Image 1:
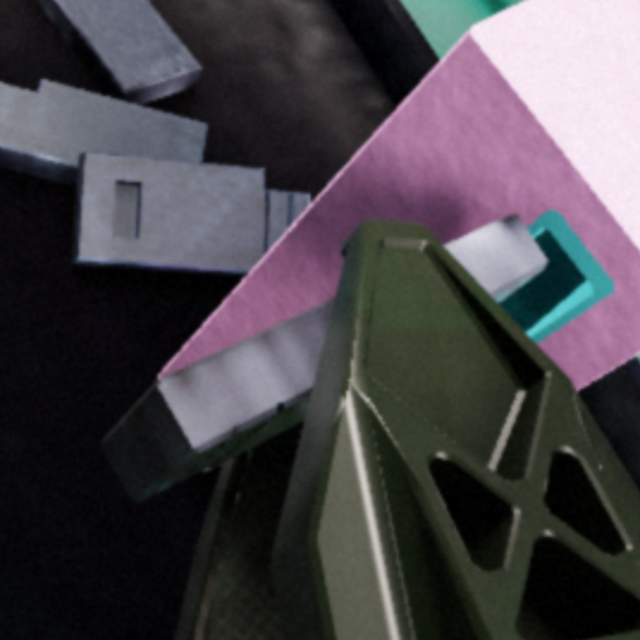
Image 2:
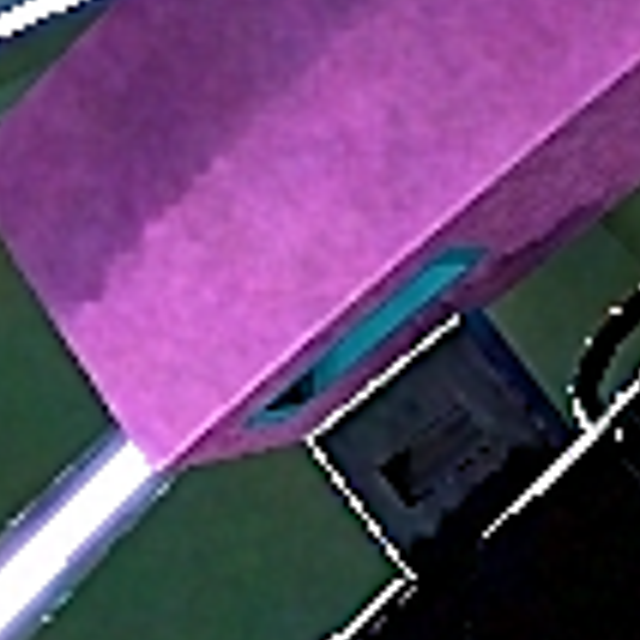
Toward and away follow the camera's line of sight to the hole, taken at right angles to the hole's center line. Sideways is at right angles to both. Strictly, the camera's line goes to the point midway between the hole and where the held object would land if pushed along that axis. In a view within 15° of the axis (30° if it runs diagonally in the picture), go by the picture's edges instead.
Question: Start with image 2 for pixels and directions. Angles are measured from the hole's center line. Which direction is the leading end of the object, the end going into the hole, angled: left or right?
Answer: left
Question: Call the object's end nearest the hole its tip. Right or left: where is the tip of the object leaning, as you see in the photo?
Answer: left
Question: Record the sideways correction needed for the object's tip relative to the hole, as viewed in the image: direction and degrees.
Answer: Right, 2°
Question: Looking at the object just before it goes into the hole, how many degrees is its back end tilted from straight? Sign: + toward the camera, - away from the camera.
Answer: -7°
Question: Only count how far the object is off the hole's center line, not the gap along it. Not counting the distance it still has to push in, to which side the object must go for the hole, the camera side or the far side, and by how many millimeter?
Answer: To the camera side, 4.1 mm.
